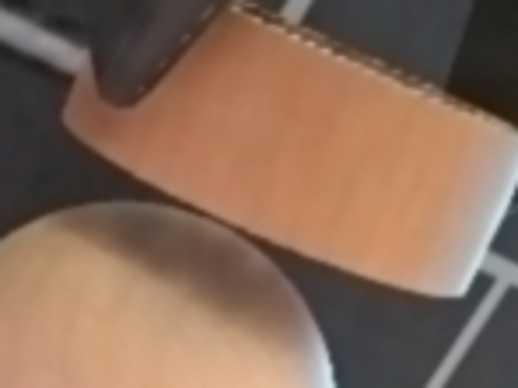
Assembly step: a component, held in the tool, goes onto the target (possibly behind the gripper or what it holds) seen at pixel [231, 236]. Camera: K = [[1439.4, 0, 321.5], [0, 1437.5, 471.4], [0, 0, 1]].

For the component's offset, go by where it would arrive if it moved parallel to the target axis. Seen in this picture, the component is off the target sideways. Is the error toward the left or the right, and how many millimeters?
Toward the right, 1 mm
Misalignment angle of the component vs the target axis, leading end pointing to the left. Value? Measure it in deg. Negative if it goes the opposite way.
-8
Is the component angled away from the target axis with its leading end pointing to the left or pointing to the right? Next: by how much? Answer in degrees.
8° right
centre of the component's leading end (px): x=268, y=202
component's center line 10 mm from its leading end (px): x=310, y=103
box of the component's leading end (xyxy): [62, 112, 463, 298]
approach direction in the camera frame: [-0.52, 0.81, 0.28]
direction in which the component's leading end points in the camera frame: [-0.40, 0.87, 0.29]
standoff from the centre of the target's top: 4 mm
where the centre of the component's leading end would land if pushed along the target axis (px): x=244, y=242
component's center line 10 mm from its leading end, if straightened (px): x=323, y=110
